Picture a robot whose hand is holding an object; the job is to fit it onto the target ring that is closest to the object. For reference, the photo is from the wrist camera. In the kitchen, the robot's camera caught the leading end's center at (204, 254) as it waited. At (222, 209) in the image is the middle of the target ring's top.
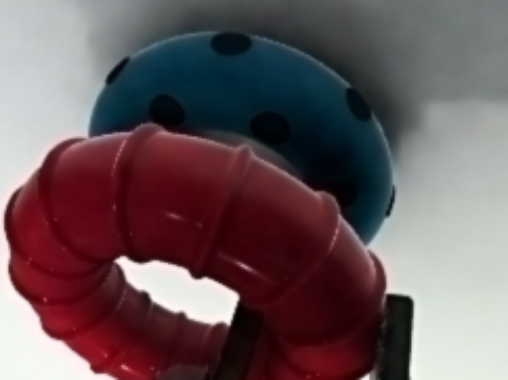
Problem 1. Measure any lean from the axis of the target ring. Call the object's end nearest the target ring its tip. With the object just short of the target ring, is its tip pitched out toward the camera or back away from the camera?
Back away from the camera

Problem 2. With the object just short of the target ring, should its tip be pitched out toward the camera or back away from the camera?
Out toward the camera

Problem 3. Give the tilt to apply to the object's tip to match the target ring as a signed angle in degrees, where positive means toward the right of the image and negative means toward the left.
-2°

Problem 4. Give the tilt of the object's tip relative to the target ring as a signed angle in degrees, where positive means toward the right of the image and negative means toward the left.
+2°

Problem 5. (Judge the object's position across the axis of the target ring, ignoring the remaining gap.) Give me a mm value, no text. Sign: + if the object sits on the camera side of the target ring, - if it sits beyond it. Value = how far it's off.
8

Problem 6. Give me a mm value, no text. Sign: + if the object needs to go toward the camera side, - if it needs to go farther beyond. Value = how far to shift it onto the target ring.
-8
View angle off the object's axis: 53°
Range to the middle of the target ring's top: 16.7 cm
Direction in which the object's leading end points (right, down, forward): [0.20, -0.59, 0.78]

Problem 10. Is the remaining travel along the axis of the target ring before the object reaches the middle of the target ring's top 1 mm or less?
No
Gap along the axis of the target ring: 22 mm
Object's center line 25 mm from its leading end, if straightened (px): (175, 337)
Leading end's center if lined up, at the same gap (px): (200, 269)
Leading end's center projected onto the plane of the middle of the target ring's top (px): (226, 193)
